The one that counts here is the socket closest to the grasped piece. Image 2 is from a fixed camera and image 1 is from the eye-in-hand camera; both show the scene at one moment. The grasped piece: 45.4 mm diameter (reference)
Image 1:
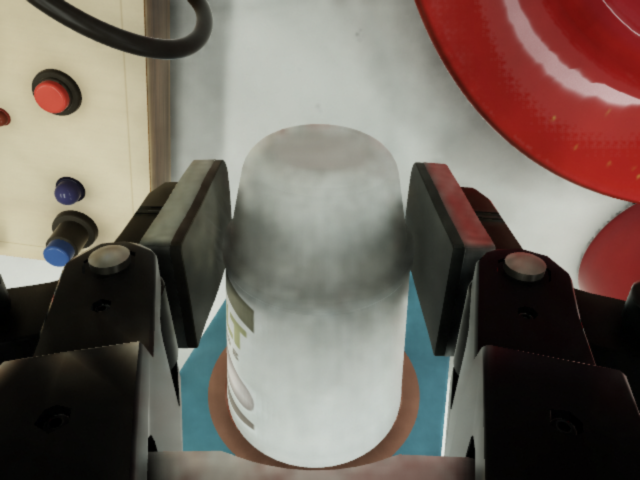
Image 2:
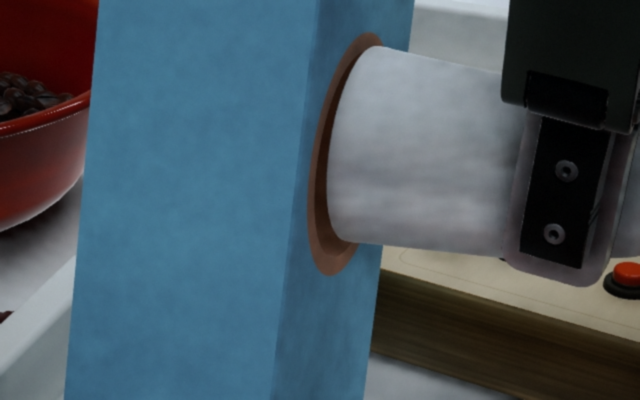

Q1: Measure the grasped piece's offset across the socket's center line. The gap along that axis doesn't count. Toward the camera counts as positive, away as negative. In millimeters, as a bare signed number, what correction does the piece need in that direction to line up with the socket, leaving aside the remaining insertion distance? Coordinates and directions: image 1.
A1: -3.3
